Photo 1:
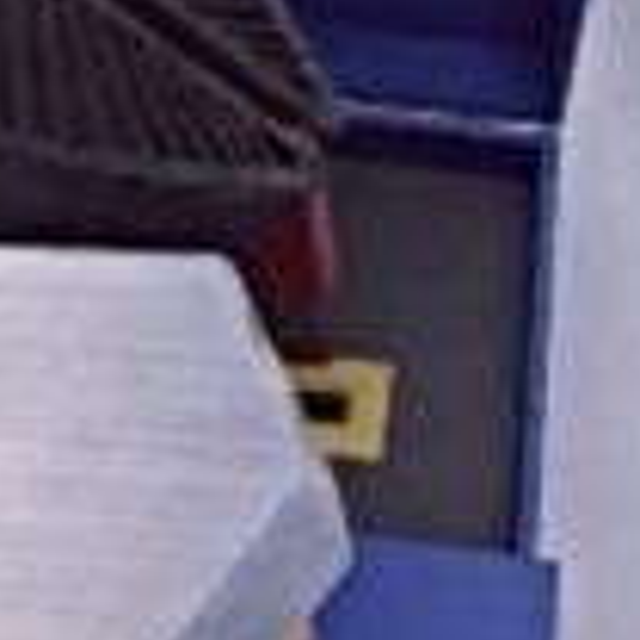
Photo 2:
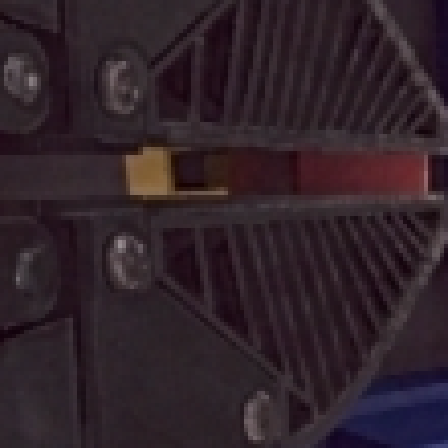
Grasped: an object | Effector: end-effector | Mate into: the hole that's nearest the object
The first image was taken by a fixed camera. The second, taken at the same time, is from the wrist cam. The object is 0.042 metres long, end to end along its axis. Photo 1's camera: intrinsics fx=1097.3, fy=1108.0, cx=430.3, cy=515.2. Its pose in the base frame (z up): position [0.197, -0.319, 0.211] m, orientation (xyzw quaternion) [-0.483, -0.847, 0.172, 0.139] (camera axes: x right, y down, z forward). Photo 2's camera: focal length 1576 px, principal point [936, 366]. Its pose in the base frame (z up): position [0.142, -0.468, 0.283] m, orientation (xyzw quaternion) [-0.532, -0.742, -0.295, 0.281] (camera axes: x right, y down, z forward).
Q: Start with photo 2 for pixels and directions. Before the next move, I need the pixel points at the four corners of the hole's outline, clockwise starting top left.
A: [166, 145], [270, 140], [275, 193], [172, 201]
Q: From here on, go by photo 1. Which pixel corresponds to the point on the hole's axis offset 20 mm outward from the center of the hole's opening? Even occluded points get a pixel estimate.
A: [303, 330]
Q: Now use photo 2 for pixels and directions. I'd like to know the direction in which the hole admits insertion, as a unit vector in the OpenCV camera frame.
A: [-0.73, -0.14, 0.67]
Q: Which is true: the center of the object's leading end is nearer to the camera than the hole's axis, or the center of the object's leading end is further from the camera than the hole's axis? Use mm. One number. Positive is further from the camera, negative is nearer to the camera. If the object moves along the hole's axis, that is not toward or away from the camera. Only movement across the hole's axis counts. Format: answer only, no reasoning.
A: -1.7
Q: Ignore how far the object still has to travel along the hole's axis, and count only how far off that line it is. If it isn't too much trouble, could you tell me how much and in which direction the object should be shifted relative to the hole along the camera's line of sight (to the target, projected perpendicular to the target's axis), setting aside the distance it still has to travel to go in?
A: 1.7 mm away from the camera
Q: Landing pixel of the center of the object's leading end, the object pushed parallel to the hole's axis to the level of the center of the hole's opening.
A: [210, 166]
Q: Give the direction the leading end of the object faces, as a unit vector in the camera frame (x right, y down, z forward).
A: [-0.65, -0.10, 0.75]
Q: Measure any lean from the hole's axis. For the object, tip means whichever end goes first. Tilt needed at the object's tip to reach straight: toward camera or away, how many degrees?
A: Toward, 7°
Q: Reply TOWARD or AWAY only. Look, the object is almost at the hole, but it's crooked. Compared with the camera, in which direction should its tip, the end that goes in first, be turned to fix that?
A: TOWARD
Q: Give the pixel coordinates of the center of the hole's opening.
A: [222, 170]
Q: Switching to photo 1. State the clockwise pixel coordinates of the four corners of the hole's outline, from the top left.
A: [267, 376], [355, 386], [349, 427], [260, 416]
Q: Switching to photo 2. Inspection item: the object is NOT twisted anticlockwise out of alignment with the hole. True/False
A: True
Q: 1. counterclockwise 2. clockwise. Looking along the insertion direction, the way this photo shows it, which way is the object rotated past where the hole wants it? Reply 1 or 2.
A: 2
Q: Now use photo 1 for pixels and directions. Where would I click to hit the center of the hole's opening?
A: [308, 401]
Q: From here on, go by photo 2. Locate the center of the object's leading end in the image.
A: [248, 171]
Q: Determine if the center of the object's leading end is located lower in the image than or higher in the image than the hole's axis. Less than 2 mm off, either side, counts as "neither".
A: neither
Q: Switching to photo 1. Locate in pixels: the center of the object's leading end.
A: [295, 355]
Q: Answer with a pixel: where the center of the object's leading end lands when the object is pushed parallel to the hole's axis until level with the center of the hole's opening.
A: [298, 397]
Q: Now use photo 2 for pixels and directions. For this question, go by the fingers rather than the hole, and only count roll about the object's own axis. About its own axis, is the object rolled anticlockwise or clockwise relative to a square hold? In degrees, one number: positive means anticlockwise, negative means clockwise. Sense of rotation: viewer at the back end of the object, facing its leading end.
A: -1
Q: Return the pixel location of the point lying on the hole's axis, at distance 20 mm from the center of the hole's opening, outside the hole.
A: [286, 178]
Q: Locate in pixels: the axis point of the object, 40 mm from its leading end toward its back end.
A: [357, 174]
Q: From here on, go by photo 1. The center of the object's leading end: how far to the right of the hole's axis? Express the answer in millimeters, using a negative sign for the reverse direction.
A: -1.5
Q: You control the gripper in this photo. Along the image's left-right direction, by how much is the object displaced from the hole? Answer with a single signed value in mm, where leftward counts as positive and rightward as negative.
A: +1.5 mm
